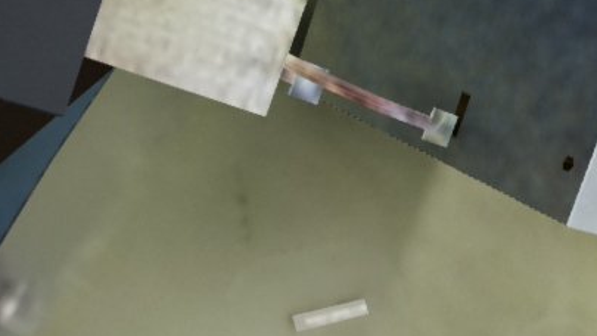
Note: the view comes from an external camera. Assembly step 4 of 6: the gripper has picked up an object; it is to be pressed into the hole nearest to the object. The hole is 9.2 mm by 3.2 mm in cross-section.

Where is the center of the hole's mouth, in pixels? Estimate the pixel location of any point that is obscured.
[459, 115]
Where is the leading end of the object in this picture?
[451, 131]
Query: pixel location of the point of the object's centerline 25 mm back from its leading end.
[355, 94]
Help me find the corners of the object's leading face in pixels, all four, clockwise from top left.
[456, 115], [458, 116], [446, 147], [443, 146]
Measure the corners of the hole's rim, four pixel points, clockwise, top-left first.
[462, 92], [470, 96], [456, 137], [448, 133]
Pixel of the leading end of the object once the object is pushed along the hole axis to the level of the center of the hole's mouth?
[454, 132]
